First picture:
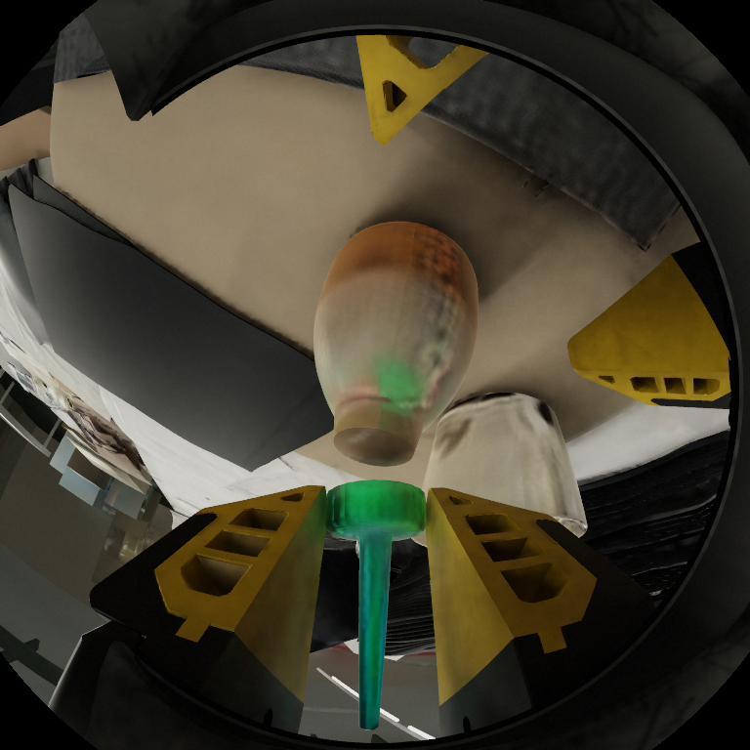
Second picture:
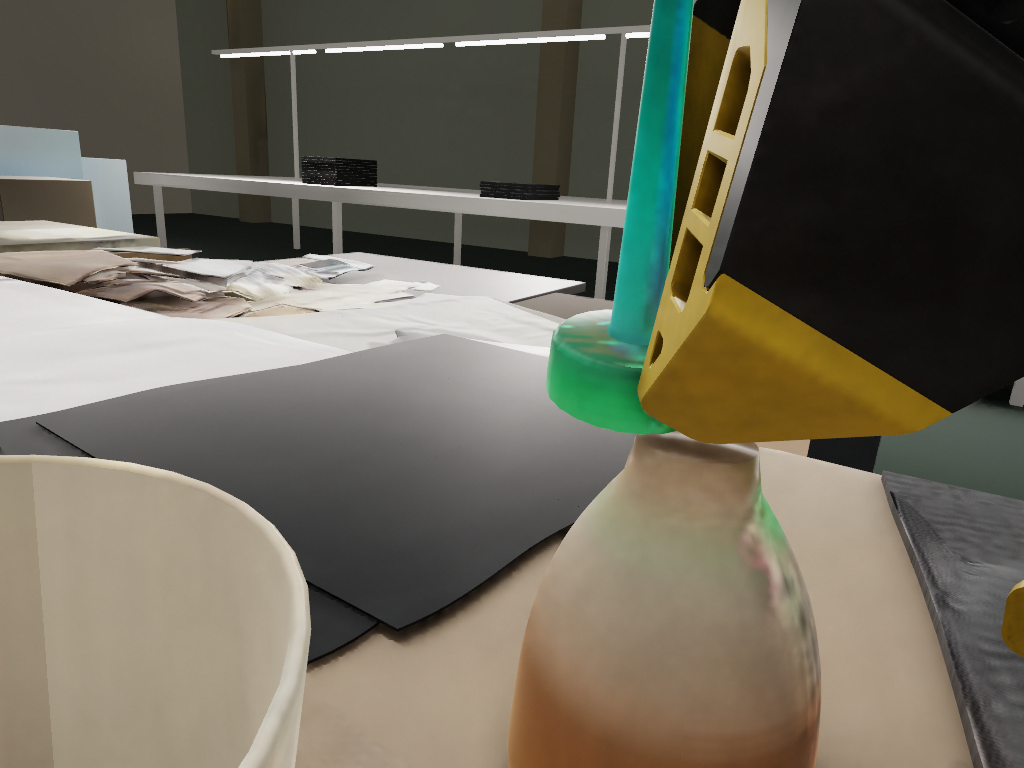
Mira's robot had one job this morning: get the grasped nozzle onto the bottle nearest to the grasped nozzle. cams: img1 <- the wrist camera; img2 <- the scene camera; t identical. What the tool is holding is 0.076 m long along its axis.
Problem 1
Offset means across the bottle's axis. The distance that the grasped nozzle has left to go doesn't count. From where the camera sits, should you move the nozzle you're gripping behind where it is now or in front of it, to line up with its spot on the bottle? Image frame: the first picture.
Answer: In front

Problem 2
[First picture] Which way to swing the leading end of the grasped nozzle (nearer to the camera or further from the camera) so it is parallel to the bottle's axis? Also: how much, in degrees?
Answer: nearer, 1 deg

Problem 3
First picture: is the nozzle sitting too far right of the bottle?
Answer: yes

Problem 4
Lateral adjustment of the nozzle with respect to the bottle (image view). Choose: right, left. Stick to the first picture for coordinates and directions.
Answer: Left

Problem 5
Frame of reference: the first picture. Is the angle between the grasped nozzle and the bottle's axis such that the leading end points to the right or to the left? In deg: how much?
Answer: left, 10 deg
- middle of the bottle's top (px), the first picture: (373, 449)
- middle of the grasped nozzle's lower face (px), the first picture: (375, 496)
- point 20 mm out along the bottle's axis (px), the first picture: (360, 513)
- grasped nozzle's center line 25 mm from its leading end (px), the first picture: (375, 573)
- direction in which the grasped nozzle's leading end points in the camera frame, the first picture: [0.00, -0.76, 0.65]
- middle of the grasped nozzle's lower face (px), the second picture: (626, 395)
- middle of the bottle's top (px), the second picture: (696, 440)
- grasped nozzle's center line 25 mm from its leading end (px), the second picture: (645, 271)
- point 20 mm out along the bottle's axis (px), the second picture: (710, 344)
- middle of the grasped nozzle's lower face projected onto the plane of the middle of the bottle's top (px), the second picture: (622, 440)
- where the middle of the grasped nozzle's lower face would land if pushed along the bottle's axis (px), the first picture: (380, 470)
